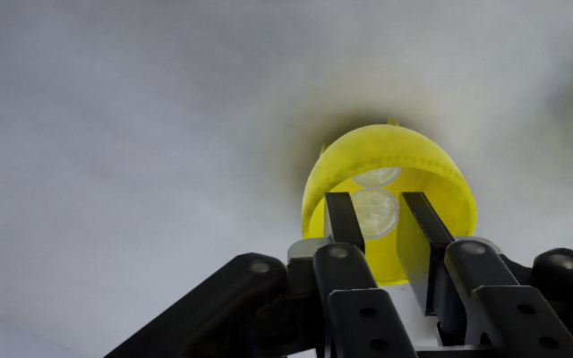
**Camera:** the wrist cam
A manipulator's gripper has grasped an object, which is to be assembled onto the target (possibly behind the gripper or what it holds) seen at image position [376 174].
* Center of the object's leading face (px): (368, 208)
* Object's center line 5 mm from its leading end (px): (371, 219)
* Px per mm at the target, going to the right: 2.8
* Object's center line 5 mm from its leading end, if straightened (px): (370, 219)
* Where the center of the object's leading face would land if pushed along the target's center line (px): (359, 161)
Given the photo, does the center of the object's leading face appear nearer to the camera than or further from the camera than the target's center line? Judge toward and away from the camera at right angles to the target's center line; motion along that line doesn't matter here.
Nearer
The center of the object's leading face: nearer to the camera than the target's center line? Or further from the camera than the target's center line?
Nearer
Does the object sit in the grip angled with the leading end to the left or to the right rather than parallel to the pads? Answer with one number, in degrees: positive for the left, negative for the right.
0.4
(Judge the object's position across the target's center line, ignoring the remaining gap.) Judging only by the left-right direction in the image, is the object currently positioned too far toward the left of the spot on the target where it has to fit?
Yes
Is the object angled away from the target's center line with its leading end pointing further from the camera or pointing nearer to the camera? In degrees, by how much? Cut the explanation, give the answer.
1.2° further
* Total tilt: 2.0°
